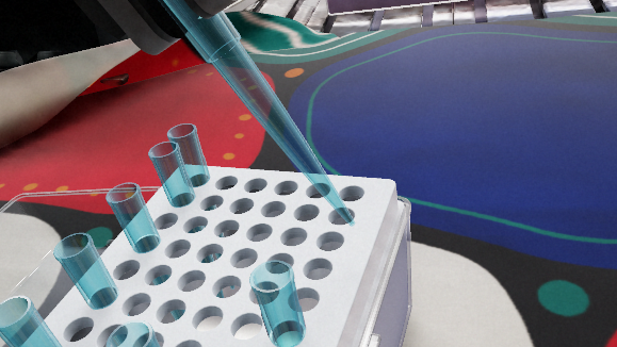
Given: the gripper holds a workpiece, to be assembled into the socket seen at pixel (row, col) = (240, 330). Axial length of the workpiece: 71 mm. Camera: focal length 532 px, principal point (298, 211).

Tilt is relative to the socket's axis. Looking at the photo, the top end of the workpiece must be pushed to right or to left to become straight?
right
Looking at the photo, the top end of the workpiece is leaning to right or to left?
left
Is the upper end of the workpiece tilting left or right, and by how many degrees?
Left, 24 degrees
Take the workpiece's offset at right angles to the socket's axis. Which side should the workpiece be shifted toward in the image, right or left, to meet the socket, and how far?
Left, 6 mm
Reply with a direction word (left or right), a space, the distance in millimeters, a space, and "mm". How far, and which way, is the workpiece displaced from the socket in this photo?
right 6 mm
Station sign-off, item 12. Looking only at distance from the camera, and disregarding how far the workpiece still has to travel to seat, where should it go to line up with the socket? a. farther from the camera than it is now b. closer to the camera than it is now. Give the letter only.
a
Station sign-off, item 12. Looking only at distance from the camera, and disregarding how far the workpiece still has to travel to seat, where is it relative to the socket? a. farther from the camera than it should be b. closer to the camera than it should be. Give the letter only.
b
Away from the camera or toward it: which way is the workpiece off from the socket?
toward
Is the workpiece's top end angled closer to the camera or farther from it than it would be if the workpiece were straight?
It's angled farther from the camera.
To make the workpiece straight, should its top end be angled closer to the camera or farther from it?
It should be angled closer to the camera.
